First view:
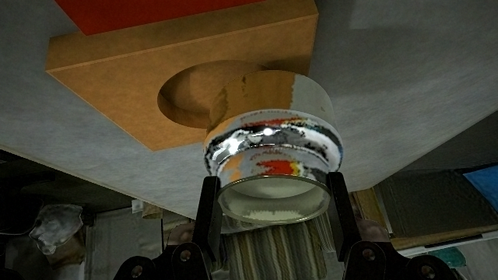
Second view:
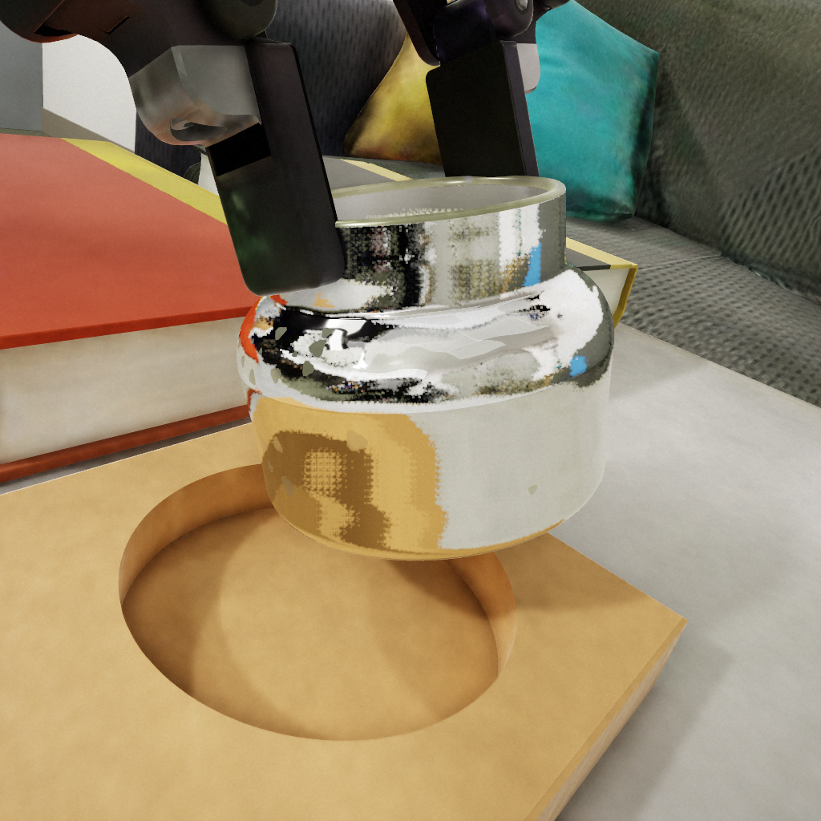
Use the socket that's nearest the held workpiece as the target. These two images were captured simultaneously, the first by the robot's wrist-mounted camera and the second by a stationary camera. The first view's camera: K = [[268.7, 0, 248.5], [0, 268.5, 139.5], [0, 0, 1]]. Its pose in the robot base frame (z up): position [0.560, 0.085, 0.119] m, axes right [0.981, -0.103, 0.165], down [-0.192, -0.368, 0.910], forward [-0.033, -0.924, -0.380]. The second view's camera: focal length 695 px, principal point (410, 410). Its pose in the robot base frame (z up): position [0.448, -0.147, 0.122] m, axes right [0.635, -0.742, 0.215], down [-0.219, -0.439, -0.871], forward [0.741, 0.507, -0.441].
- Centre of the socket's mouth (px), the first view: (222, 101)
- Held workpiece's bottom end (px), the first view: (270, 115)
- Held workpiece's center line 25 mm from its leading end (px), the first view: (271, 146)
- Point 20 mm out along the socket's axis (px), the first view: (226, 127)
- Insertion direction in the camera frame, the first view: [-0.17, -0.91, 0.38]
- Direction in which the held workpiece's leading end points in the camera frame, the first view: [0.02, -0.80, 0.60]
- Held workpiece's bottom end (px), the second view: (434, 468)
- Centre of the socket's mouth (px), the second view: (328, 568)
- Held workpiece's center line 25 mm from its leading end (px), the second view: (426, 369)
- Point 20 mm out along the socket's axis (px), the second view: (344, 493)
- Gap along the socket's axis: 16.8 mm
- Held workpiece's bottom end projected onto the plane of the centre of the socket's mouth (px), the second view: (418, 524)
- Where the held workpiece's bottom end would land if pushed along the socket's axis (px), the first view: (265, 93)

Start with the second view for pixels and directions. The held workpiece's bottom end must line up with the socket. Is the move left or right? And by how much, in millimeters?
17.9 mm left

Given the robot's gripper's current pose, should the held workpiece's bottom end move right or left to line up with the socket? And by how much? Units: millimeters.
17.9 mm left

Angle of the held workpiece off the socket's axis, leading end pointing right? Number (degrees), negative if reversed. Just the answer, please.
18

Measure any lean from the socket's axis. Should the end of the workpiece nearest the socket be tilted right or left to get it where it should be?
left

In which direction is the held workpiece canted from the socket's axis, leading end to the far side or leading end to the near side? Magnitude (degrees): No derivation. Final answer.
1 degree to the near side

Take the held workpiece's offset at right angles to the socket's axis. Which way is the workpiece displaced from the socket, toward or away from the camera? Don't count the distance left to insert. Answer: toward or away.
away

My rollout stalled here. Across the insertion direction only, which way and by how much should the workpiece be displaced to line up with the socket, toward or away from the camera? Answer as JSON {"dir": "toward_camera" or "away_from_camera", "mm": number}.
{"dir": "toward_camera", "mm": 24.0}
